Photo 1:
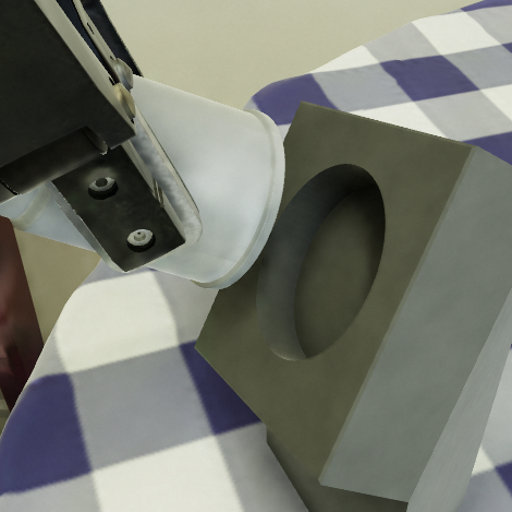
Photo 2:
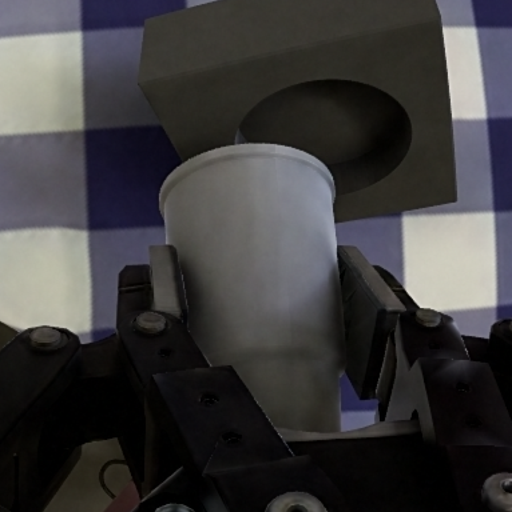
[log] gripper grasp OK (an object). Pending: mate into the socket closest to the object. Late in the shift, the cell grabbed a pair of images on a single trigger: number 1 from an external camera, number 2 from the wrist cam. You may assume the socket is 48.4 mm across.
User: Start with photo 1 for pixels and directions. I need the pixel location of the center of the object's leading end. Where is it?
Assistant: x=231, y=200
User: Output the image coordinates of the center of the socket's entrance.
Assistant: x=315, y=260
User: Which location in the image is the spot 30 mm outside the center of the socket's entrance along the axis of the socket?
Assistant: x=206, y=218
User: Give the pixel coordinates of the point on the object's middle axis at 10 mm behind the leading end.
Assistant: x=196, y=189
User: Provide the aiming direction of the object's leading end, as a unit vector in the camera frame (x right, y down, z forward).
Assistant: [0.80, 0.20, 0.57]
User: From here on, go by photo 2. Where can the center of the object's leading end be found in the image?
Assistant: x=247, y=196
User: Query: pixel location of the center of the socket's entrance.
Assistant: x=324, y=144
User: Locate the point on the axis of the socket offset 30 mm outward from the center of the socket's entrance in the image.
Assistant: x=333, y=238
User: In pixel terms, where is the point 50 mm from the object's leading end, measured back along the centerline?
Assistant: x=261, y=384
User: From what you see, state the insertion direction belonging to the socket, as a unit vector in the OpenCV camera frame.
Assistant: [0.11, -0.78, 0.61]
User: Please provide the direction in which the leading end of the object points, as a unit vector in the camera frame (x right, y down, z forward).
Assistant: [0.03, -0.82, 0.58]
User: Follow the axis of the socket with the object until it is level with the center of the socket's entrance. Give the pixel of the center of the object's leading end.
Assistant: x=246, y=148
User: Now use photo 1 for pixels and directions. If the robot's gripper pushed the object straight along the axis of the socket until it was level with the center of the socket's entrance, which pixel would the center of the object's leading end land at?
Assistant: x=284, y=222
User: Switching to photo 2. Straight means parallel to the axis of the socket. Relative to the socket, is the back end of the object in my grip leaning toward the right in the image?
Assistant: Yes
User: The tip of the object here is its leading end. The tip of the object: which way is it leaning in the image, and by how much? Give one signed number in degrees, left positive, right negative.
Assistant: 3.7°
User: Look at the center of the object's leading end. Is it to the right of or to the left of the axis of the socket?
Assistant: left
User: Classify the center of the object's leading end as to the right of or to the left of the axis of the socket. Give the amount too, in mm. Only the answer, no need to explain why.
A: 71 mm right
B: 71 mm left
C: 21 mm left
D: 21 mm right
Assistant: C
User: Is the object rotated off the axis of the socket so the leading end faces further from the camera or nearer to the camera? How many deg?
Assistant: nearer, 3.6°
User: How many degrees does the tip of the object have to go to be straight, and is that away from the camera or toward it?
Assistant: 3.6°, away from the camera
